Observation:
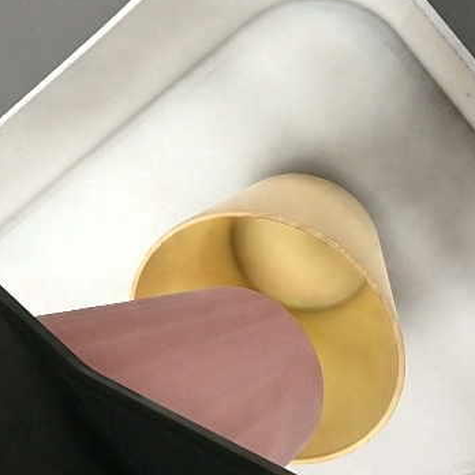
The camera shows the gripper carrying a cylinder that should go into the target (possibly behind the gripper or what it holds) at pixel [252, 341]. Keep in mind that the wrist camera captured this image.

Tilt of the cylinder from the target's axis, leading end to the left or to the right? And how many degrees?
Right, 14 deg
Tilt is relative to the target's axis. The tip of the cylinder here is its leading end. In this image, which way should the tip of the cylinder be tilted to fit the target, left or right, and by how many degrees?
Left, 14 degrees
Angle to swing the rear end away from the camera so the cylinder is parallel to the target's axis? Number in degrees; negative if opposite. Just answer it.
+16
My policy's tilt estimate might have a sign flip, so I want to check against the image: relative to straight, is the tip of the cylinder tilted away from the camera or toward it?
The tip is tilted away from the camera.
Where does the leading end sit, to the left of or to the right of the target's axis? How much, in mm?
Left, 0.3 mm
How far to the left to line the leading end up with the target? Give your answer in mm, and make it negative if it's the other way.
-0.3
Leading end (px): (235, 374)
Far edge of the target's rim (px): (207, 434)
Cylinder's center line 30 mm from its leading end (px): (181, 400)
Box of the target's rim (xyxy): [133, 216, 396, 460]
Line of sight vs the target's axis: 33 deg
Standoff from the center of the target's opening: 17.3 mm
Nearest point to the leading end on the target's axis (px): (235, 375)
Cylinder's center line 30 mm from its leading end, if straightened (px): (196, 453)
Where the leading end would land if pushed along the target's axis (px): (251, 340)
